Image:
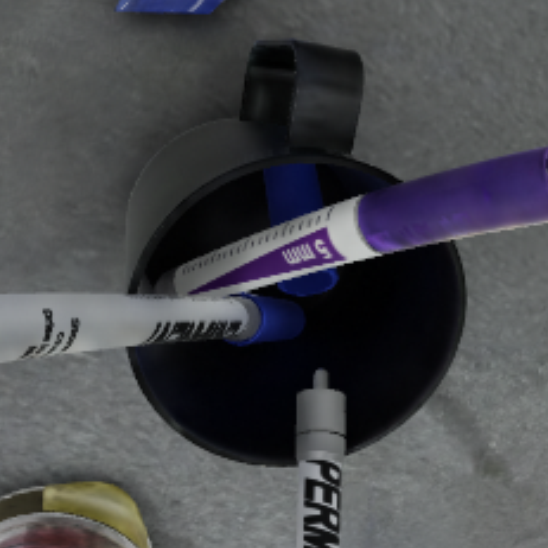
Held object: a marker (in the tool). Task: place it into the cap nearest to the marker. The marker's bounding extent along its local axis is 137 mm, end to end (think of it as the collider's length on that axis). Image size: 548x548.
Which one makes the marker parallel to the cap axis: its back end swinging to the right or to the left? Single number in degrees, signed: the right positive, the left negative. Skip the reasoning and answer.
7.2
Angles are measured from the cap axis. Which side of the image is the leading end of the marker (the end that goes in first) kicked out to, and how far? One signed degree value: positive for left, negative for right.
-7.2°
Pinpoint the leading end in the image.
x=321, y=369
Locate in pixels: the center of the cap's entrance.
x=308, y=282
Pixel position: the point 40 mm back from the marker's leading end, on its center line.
x=319, y=514
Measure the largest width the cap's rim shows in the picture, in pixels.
52 px
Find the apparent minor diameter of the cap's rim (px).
23 px
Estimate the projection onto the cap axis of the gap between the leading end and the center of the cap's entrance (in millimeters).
26.1 mm
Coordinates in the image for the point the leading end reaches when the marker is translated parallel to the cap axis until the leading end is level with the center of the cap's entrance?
x=309, y=284
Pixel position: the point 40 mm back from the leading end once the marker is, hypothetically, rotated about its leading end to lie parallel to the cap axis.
x=338, y=514
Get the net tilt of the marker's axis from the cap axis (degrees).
7.3°
